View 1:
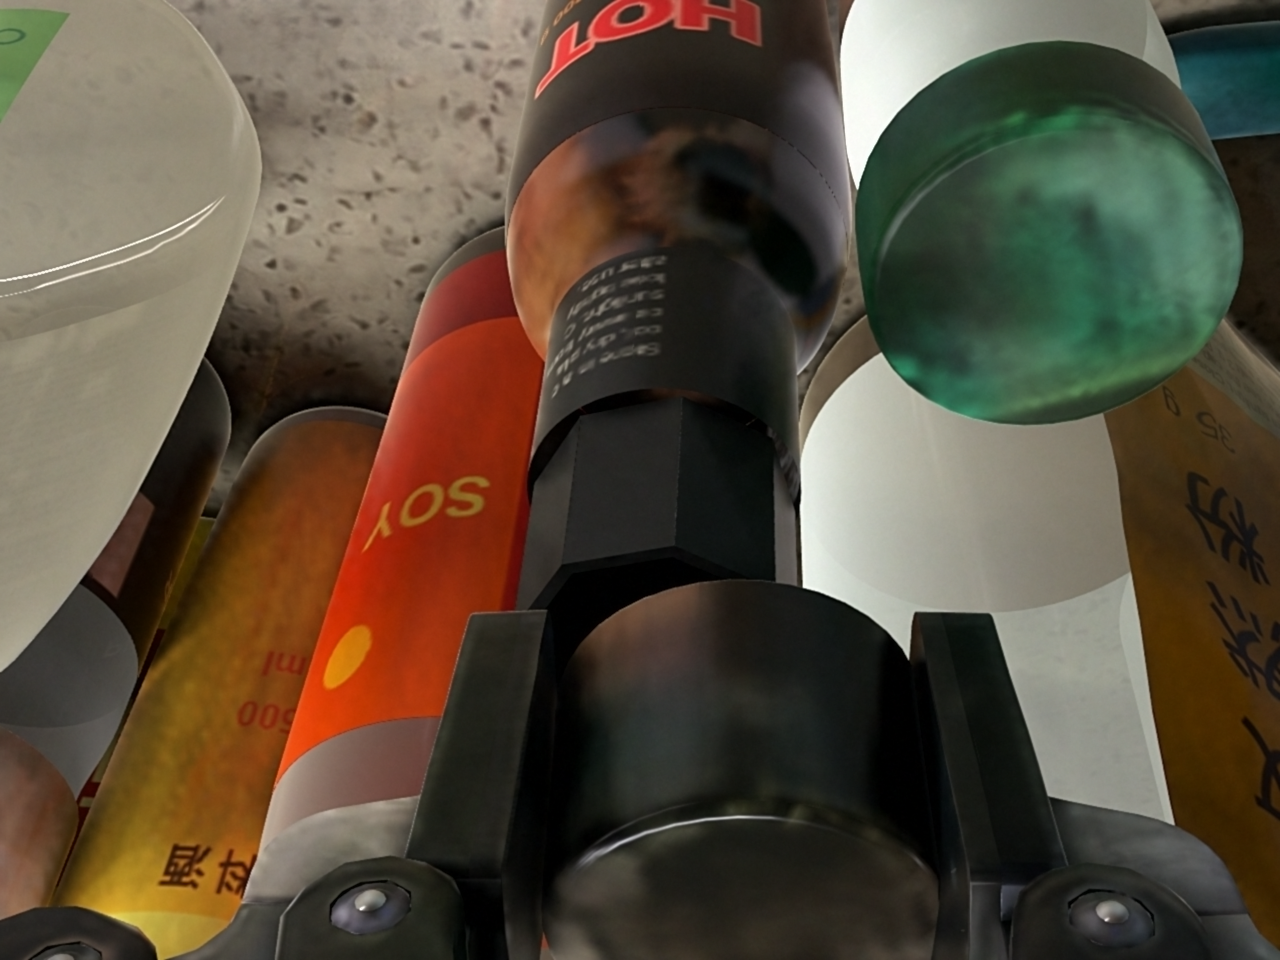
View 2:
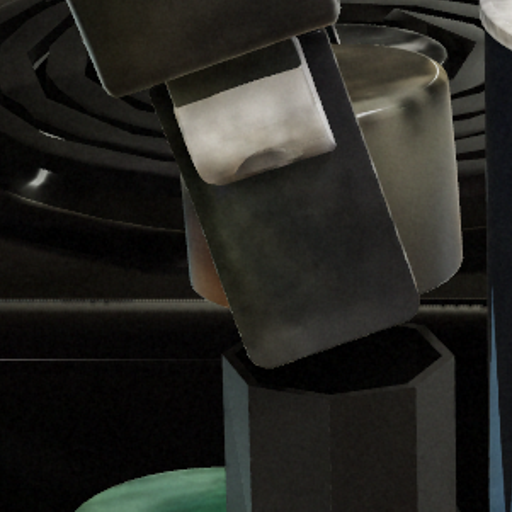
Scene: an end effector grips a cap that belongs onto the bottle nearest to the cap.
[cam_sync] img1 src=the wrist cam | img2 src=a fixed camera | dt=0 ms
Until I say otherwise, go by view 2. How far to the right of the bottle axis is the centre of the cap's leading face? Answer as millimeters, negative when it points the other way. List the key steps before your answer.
Leading end at [326, 271], bottle at [336, 355]
Gap along the axis ≈ 7.9 mm
Pushed straight on, it lands at [328, 331]
Its miss has a component of 7.9 px to the left
Scale that way ≈ 8.12 px/mm
Offset = 7.9 / 8.12 = 1.0 mm
Answer: -1.0
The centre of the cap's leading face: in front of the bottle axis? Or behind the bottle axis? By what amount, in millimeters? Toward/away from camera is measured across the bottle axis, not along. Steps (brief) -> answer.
View 2: leading end at [326, 271], bottle at [336, 355]
View 1: leading end at [737, 708], bottle at [655, 646]
Let g be the gap along the axis, d the offset away from view 2's camera, and s the offset to the right in view 2
s ≈ -1.0 mm
In view 2 it looks 10.3 mm out along the axis: 0.93 g + 0.37 d = 10.3
In view 1 it looks 8.0 mm across the axis (right is positive): 1.0 d + 0.01 s = 8.0
Solving: g = 7.9 mm, d = 8.0 mm
Answer: behind, 8.0 mm
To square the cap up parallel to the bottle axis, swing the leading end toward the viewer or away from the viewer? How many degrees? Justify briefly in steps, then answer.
If it were straight, the cap would be seen about 69° from end-on
It's seen about 70° from end-on
Its rear end leans 70 - 69 = 1° away from the viewer, so its leading end points toward the viewer
Answer: away, 1°
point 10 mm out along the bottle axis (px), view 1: [651, 727]
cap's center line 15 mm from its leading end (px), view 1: [740, 840]
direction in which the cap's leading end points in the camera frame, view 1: [0.03, -0.64, 0.77]
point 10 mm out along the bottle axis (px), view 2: [335, 278]
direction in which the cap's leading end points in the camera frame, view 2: [0.06, 0.95, 0.31]
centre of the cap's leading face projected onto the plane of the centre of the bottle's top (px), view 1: [738, 644]
